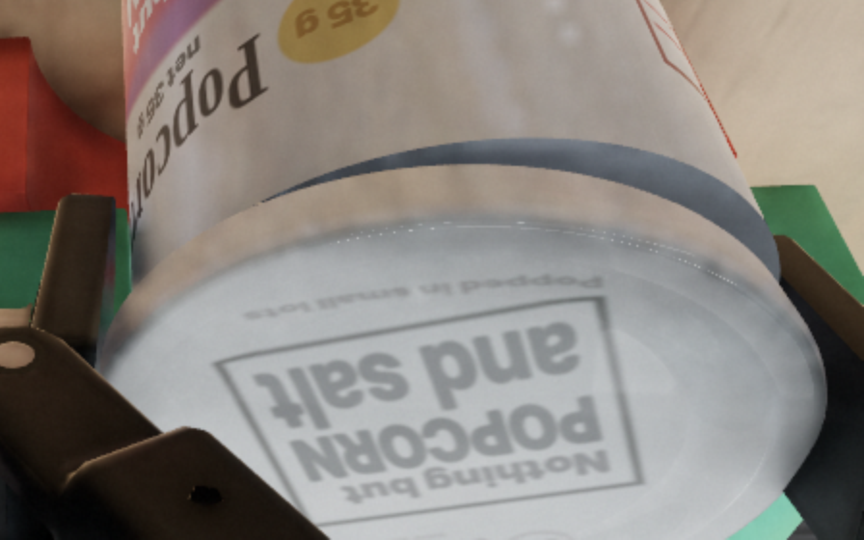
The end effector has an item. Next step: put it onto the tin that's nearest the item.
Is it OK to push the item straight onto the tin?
Not yet. Swing the item's rear end 4.0° to the right and 5.4° further from the camera, pivoting on its leading end. Move the item 3 mm to the right. Then slide it straight on.
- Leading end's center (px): (432, 397)
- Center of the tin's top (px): (448, 344)
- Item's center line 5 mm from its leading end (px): (438, 435)
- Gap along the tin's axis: 6 mm
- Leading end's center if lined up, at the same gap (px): (459, 389)
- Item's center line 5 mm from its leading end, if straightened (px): (442, 437)
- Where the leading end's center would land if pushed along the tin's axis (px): (422, 352)
